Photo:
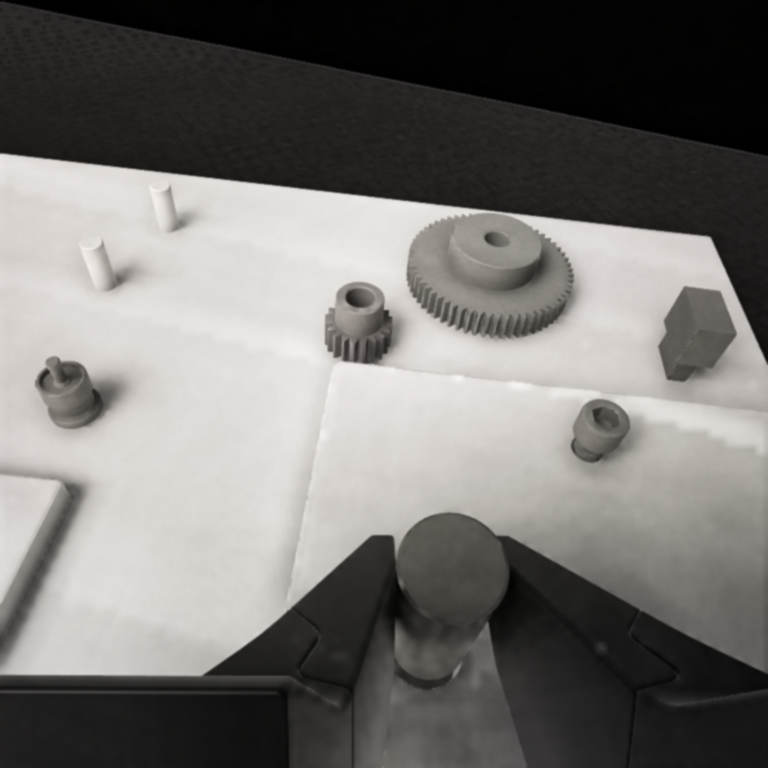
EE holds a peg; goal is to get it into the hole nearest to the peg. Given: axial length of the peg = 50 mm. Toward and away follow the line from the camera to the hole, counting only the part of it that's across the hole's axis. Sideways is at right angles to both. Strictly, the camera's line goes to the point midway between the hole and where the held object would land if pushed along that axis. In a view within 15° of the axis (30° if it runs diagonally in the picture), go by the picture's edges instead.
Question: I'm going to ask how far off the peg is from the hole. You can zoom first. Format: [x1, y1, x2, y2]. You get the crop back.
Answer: [290, 460, 550, 720]
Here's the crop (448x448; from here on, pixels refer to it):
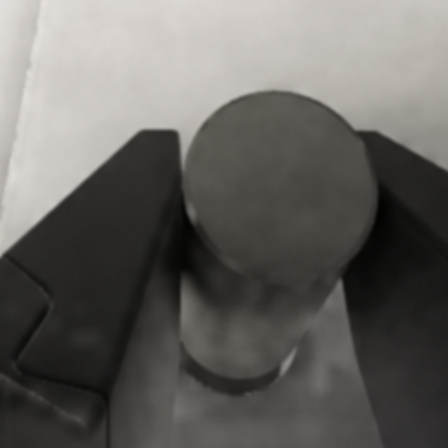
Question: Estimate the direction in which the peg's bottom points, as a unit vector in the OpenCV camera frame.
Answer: [-0.01, 0.56, 0.83]
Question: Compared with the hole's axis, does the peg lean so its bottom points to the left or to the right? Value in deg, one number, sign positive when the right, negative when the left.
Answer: +1
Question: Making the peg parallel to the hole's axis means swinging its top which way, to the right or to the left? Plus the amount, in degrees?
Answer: right, 1 deg
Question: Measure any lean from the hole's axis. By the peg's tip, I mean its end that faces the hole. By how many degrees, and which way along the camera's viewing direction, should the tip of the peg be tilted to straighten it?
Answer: 7° toward the camera
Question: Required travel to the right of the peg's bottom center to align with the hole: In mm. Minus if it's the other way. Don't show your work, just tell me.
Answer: +0.2
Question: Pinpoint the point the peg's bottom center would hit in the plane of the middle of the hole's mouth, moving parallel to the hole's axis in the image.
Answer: (231, 321)
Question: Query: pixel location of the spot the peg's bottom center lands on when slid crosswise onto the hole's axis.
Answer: (239, 306)
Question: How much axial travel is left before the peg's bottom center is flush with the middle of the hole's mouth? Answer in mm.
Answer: 6.0 mm
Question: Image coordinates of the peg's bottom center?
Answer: (237, 306)
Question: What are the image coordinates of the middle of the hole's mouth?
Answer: (233, 321)
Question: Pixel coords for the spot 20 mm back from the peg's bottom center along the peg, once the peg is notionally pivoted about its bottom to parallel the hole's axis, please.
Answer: (262, 247)
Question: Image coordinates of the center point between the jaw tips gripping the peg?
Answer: (243, 181)
